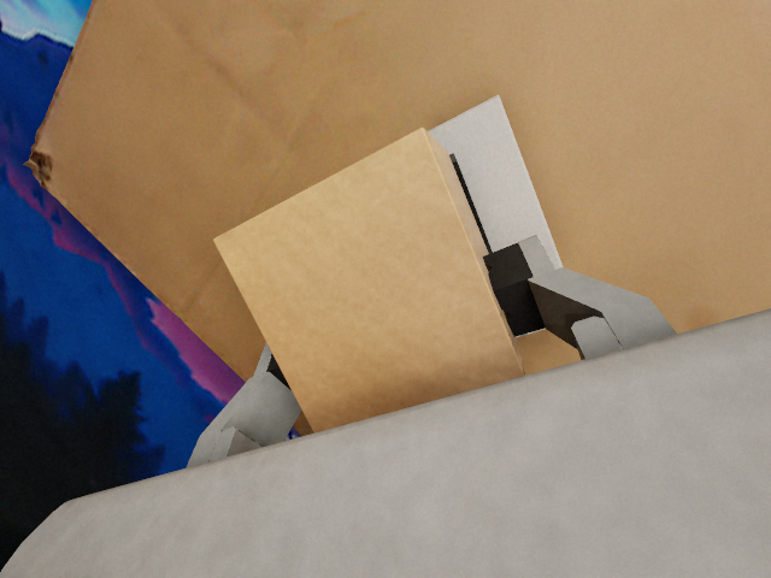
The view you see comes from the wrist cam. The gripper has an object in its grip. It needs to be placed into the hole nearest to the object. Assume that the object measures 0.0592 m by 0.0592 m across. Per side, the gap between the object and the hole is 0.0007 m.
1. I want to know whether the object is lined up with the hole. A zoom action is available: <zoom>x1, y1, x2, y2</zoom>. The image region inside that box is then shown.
<zoom>210, 100, 600, 490</zoom>
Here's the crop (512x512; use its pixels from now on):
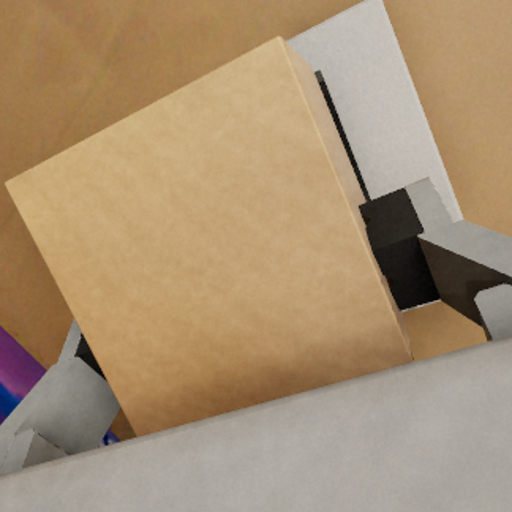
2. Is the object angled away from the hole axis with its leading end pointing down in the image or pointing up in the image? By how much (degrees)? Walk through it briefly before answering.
Leading end at (257, 207)
50 mm back along its center line: (211, 253)
If it were straight, that would be at (203, 238)
The difference has a component of 14.8 px down in the image
At about 4.84 px/mm, that's 14.8 / 4.84 = 3.1 mm
Its rear end leans asin(3.1 / 50) = 4° that way, so its leading end points up in the image
Answer: Up, 4°
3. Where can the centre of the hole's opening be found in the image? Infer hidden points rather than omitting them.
(265, 204)
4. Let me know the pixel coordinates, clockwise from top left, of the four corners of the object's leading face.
(132, 156), (311, 66), (390, 262), (212, 324)
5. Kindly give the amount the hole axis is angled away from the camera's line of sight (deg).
13°
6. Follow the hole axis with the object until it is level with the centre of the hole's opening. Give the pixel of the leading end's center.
(263, 204)
